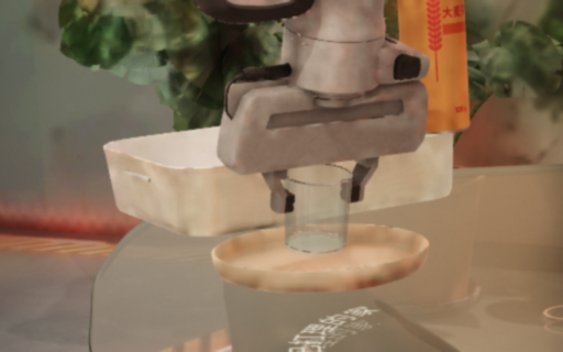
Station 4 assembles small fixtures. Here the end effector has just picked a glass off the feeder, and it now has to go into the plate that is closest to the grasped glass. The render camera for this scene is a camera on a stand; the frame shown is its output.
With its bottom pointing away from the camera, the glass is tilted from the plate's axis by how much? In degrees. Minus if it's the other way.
+8

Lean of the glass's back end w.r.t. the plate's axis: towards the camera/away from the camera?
towards

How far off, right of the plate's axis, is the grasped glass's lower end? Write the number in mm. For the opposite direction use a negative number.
-3.4

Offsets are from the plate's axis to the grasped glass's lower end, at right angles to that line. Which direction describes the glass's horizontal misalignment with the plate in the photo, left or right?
Left

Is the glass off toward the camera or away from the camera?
toward the camera

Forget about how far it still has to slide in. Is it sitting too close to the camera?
Yes

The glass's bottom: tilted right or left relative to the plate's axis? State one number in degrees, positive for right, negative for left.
-5

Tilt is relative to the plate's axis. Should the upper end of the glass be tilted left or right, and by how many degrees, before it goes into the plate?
Left, 5 degrees
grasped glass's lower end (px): x=315, y=246
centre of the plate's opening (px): x=319, y=246
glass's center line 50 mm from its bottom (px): x=317, y=194
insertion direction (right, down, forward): [0.06, 0.98, 0.18]
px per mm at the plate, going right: 1.1
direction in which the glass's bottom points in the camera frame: [-0.03, 0.95, 0.32]
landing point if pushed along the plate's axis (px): x=315, y=251
